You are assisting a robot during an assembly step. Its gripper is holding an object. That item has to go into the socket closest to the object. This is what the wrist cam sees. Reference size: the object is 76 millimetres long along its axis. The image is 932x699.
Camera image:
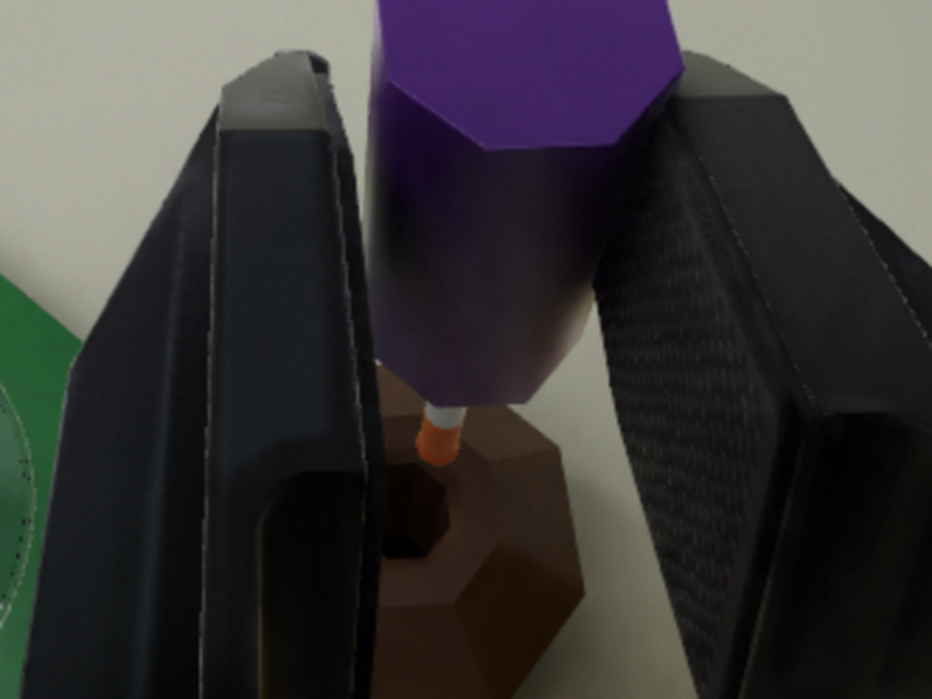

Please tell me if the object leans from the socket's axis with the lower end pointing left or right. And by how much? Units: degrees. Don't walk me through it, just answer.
1 degree left
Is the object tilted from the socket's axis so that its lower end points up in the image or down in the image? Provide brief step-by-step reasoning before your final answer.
Lower end at (436, 450)
50 mm back along its center line: (483, 228)
If it were straight, that would be at (475, 260)
The difference has a component of 32.9 px up in the image
At about 11.97 px/mm, that's 32.9 / 11.97 = 2.7 mm
Its top leans asin(2.7 / 50) = 3° that way, so its lower end points down in the image
Final answer: Down
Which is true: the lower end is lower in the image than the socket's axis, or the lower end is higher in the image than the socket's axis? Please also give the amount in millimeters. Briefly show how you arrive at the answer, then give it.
Lower end at (436, 450), socket at (403, 507)
Gap along the axis ≈ 17.6 mm
Pushed straight in, it lands at (427, 493)
Its miss has a component of 13.6 px up in the image
Scale that way ≈ 8.57 px/mm
Offset = 13.6 / 8.57 = 1.6 mm
Final answer: 1.6 mm higher
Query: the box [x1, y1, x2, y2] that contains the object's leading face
[416, 431, 456, 470]
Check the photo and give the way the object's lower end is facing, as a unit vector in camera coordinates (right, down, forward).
[0.02, 0.58, 0.81]
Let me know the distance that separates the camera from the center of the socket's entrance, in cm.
16.5 cm
